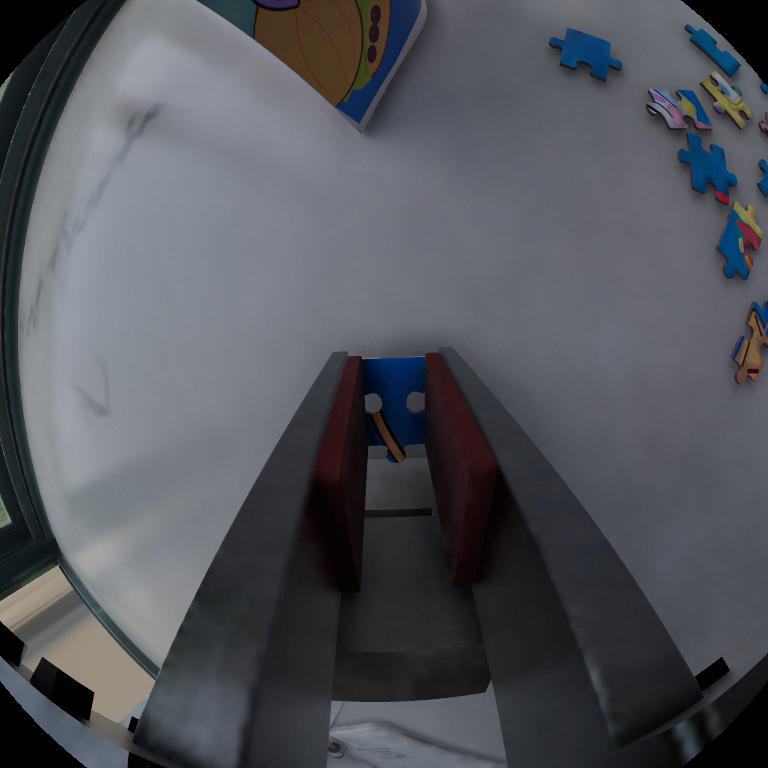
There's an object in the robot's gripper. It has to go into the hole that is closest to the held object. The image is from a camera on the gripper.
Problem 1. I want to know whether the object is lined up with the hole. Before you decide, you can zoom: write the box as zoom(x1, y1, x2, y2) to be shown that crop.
zoom(310, 330, 530, 550)
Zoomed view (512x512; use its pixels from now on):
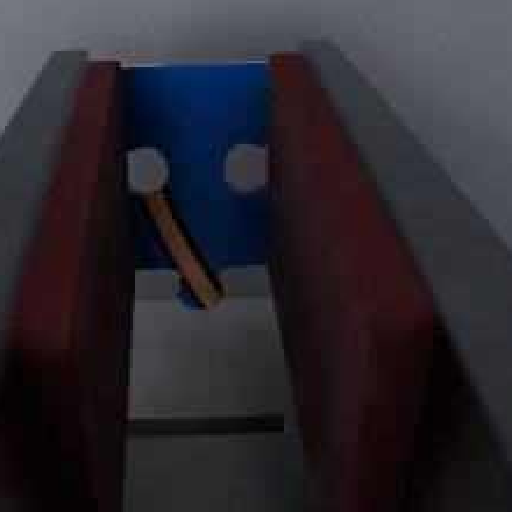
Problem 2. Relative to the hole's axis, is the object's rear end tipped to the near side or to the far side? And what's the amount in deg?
0°
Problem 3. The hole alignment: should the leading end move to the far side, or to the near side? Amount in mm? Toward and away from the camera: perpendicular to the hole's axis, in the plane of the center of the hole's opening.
Near side, 11 mm
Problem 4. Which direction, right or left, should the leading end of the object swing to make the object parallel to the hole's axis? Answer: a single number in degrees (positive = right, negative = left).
-2
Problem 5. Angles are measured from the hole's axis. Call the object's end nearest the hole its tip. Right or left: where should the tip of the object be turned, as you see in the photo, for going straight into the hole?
left
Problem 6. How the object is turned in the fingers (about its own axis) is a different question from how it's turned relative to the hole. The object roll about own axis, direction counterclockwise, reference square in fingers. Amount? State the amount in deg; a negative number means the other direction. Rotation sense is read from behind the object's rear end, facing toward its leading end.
-2
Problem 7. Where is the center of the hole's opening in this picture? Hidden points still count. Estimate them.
(200, 426)
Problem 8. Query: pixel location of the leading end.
(201, 306)
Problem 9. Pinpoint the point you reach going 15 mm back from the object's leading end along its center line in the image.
(195, 165)
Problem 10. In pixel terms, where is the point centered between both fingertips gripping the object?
(197, 167)
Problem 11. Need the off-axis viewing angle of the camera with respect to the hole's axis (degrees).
55°
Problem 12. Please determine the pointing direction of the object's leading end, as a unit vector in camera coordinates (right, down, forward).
[0.05, 0.97, 0.22]
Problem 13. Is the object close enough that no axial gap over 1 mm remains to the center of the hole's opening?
No
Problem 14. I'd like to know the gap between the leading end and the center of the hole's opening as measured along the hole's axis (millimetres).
8 mm
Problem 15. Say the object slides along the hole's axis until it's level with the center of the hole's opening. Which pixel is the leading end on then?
(201, 369)
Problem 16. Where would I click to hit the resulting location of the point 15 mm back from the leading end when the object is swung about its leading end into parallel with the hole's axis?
(200, 165)
